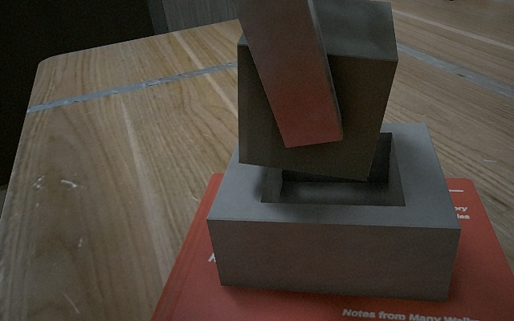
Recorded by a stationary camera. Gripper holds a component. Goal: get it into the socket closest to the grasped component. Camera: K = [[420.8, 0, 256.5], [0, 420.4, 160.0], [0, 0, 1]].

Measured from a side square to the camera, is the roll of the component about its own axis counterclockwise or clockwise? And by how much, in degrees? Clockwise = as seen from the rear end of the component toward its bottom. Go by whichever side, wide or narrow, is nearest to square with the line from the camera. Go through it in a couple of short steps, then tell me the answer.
Across its bottom, its midline runs from (251, 126) to (366, 141)
Square to the camera, that would run from (250, 127) to (366, 140)
So it's rolled about 2° clockwise
So: 2 deg clockwise

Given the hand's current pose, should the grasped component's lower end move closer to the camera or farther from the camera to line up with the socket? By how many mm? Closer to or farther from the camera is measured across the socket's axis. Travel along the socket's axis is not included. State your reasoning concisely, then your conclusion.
Bottom at (307, 134), socket at (332, 164)
Gap along the axis ≈ 13.9 mm
Pushed straight in, it lands at (308, 159)
Its miss has a component of 5.8 px farther from the camera
Scale that way ≈ 1.16 px/mm
Offset = 5.8 / 1.16 = 5.0 mm
So: 5.0 mm closer

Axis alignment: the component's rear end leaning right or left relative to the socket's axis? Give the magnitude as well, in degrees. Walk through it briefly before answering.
Bottom at (307, 134)
50 mm back along its center line: (320, 31)
If it were straight, that would be at (303, 26)
The difference has a component of 17.5 px right
At about 2.56 px/mm, that's 17.5 / 2.56 = 6.8 mm
Its rear end leans asin(6.8 / 50) = 8° that way, so its bottom points left
So: 8 deg right

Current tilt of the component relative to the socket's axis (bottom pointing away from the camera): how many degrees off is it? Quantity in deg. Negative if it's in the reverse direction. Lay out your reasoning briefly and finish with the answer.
If it were straight, the component would be seen about 60° from end-on
It's seen about 54° from end-on
Its rear end leans 60 - 54 = 6° closer to the camera, so its bottom points farther from the camera
So: 6

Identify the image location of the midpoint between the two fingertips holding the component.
(324, 96)

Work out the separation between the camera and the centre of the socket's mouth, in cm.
20.1 cm

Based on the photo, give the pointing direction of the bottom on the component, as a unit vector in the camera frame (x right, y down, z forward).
[-0.02, 0.76, 0.65]

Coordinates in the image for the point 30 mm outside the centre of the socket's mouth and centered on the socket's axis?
(331, 106)

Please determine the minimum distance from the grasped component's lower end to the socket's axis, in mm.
12.0
